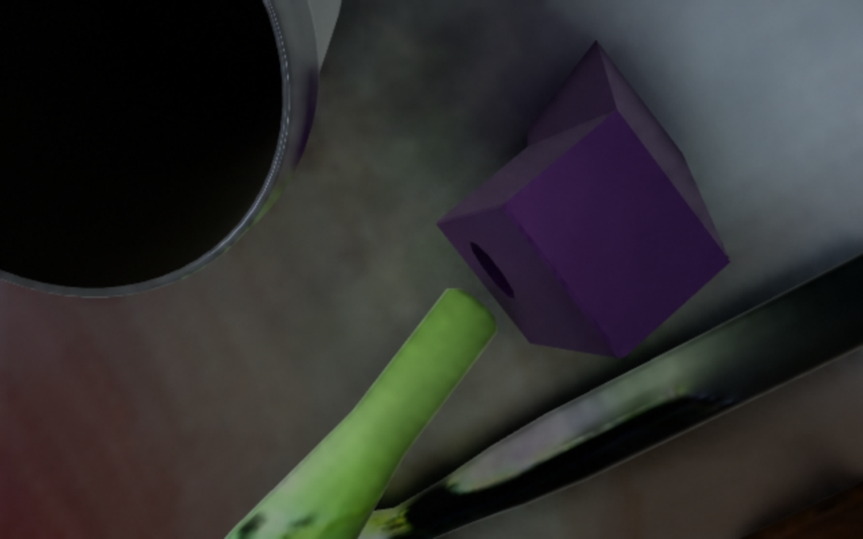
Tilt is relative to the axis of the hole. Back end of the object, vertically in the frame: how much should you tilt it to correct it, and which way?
11.7°, up
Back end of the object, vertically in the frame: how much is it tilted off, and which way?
11.7°, down
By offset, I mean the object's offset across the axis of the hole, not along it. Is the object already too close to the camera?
No
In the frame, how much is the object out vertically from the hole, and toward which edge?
2.5 mm, toward the bottom edge
